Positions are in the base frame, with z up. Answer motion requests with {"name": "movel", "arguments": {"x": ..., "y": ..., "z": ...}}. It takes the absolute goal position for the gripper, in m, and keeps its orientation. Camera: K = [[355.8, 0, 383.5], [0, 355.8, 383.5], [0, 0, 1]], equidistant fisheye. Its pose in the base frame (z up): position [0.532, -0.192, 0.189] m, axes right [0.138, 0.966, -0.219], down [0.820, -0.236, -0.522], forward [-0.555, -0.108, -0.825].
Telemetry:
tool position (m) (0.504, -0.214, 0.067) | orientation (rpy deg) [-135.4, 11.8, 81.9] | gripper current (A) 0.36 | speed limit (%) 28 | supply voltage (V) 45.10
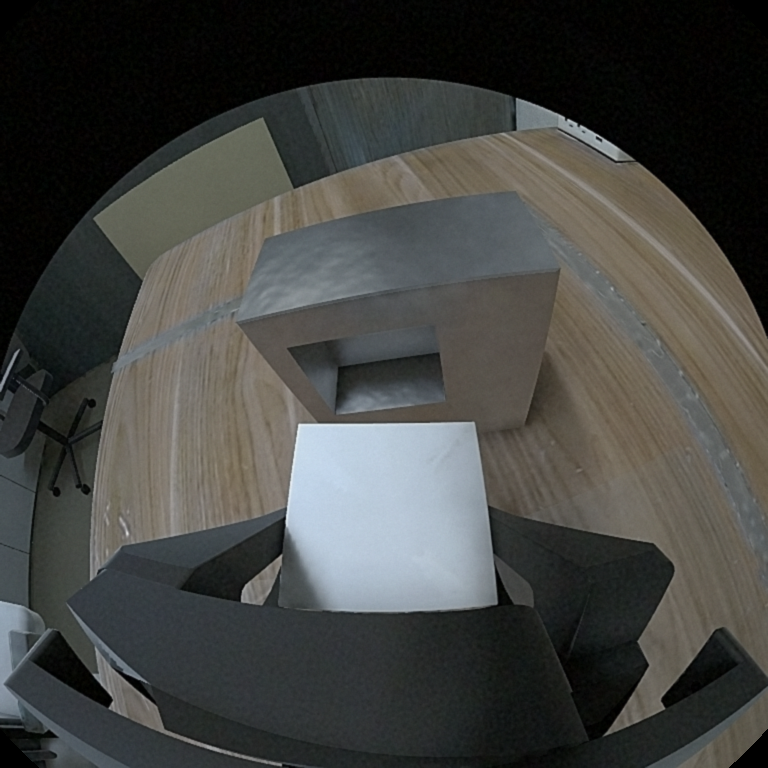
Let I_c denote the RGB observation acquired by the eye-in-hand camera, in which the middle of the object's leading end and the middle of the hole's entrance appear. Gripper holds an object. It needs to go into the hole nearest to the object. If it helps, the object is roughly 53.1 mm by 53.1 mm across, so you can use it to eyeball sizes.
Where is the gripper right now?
(0.504, -0.214, 0.067)
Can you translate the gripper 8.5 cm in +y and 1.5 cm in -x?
{"name": "movel", "arguments": {"x": 0.489, "y": -0.129, "z": 0.067}}
